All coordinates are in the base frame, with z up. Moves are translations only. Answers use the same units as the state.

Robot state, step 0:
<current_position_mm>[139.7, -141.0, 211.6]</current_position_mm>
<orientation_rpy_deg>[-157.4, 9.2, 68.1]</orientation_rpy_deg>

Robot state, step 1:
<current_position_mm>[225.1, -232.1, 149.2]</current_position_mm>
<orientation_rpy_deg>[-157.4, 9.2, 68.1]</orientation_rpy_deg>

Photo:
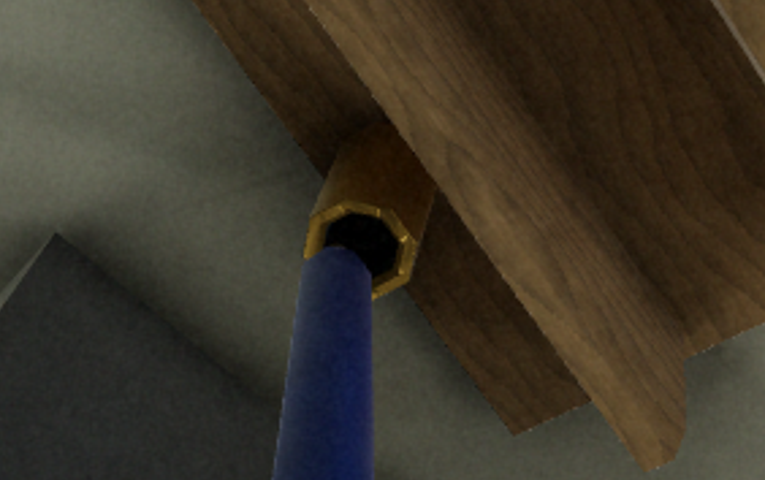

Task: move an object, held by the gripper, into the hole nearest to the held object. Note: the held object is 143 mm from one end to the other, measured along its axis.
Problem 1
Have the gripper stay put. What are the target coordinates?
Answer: [225.1, -232.1, 149.2]
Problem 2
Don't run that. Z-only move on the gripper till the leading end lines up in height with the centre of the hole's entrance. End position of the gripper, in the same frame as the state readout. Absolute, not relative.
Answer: [225.1, -232.1, 148.5]
